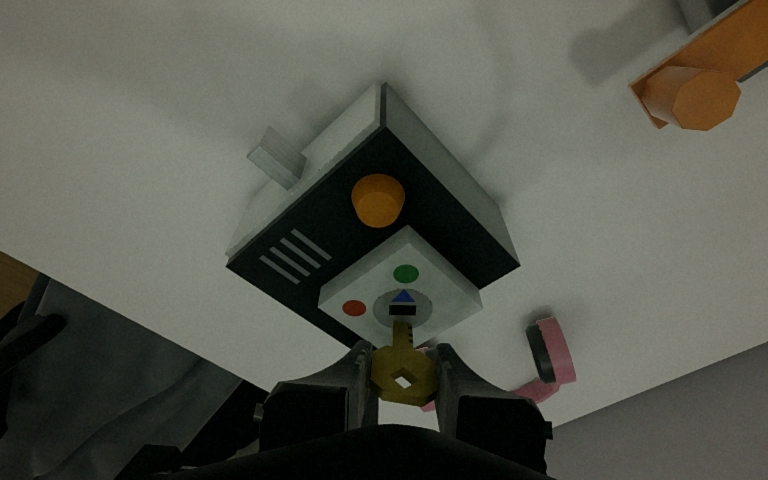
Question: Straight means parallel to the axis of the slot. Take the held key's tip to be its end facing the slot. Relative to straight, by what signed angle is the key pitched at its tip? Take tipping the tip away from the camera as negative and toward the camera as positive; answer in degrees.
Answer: -16°
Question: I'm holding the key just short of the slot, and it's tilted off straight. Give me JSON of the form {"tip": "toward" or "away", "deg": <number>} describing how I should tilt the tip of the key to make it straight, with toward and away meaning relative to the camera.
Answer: {"tip": "toward", "deg": 16}
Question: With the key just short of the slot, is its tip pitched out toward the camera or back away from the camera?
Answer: Back away from the camera
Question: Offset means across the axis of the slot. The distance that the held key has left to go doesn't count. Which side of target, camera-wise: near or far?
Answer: Far.
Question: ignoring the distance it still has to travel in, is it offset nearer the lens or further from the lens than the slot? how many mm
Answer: further from the lens, 8.1 mm
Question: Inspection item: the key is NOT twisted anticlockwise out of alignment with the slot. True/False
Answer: True
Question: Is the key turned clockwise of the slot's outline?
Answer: Yes.
